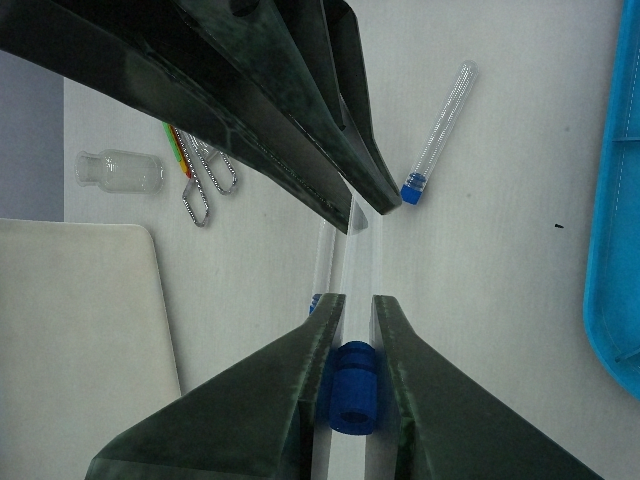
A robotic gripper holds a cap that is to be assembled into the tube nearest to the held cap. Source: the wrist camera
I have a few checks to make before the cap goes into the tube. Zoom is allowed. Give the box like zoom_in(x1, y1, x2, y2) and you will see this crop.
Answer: zoom_in(260, 320, 410, 470)
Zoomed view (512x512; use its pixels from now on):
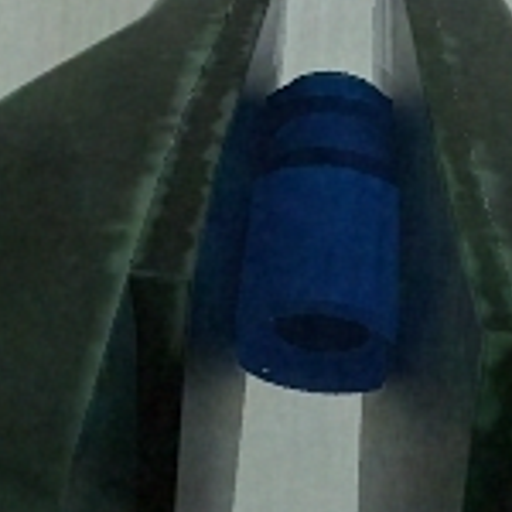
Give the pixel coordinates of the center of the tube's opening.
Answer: (331, 99)
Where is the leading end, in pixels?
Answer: (332, 103)
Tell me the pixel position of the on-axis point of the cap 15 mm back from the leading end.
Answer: (322, 306)
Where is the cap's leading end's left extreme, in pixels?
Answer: (261, 97)
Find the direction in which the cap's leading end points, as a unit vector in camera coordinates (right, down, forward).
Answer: [0.11, -0.65, 0.75]
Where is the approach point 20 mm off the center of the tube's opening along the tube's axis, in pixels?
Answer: (313, 362)
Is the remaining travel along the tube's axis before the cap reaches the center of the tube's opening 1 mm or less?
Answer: yes
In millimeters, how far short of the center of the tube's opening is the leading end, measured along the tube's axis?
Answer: 0.7 mm
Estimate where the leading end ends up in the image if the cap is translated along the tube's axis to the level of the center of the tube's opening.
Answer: (333, 95)
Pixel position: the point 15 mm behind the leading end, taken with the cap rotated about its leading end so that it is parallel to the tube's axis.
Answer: (320, 294)
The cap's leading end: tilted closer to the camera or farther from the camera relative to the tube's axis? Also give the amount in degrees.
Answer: closer, 5°
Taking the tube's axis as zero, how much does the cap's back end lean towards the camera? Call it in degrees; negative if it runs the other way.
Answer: -5
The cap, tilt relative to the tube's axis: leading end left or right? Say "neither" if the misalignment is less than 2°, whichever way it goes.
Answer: neither
